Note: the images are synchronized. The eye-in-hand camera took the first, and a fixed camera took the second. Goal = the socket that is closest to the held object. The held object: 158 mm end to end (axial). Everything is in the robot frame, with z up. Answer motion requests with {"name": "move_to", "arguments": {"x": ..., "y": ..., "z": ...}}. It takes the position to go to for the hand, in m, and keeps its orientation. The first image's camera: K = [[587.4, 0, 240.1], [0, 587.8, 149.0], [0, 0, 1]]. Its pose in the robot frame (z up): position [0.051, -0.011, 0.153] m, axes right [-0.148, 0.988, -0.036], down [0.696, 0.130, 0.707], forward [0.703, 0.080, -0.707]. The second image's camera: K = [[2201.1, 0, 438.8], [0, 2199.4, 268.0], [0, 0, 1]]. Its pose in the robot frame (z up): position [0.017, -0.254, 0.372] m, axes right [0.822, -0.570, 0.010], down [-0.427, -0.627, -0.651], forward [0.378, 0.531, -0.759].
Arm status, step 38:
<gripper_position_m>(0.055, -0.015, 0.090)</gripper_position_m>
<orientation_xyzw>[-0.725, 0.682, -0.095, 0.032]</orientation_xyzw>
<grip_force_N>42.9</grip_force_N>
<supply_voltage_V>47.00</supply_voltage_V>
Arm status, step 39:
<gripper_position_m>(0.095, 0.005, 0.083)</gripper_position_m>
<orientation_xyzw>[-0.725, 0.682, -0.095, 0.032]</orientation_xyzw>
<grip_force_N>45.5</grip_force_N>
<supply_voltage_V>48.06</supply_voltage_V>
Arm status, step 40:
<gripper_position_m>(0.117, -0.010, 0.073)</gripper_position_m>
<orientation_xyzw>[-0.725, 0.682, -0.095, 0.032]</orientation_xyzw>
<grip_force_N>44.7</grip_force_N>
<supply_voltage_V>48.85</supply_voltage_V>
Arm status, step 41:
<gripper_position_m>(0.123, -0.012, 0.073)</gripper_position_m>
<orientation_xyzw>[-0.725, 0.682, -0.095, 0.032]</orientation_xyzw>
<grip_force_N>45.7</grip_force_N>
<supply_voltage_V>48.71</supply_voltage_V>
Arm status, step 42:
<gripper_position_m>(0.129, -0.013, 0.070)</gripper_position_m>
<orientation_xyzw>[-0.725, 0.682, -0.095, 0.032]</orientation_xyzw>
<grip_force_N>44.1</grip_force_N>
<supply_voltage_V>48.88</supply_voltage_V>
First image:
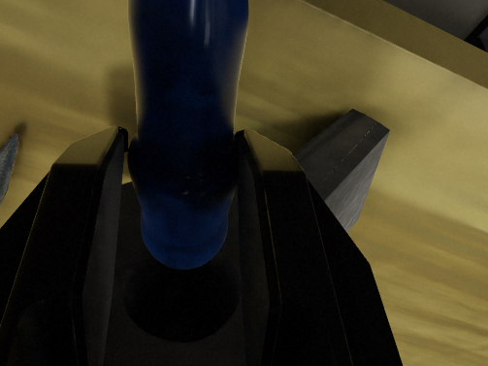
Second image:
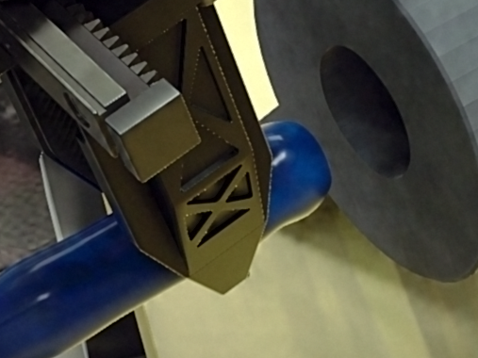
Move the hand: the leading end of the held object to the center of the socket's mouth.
{"name": "move_to", "arguments": {"x": 0.142, "y": -0.012, "z": 0.073}}

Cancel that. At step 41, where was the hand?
(0.123, -0.012, 0.073)
